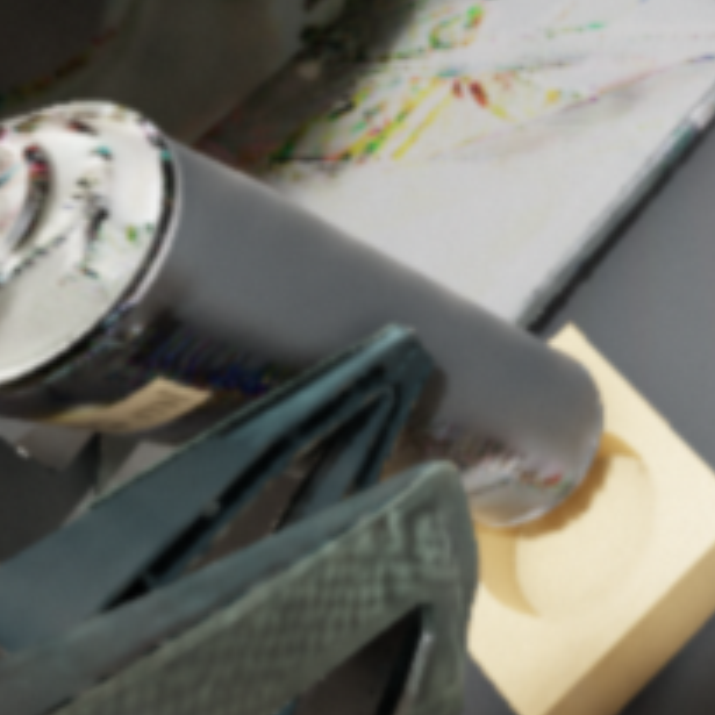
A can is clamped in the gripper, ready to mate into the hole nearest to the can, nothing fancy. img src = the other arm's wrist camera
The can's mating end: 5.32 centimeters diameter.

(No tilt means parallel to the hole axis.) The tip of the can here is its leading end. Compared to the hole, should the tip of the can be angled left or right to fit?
Left.
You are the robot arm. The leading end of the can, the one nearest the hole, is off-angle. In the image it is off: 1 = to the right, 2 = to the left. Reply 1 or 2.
1
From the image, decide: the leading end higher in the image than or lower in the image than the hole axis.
higher
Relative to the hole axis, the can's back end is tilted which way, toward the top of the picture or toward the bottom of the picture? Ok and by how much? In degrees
down, 4°
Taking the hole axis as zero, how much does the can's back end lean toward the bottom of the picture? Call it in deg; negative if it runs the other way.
4
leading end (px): (520, 434)
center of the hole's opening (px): (563, 518)
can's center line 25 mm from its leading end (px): (474, 417)
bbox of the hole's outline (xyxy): [470, 427, 655, 617]
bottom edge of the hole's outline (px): (546, 617)
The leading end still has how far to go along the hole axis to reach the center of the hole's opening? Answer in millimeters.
Unclear from this far: probably 0 to 36 mm. A closer look would help.
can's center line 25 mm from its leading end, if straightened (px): (486, 410)
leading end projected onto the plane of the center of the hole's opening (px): (528, 440)
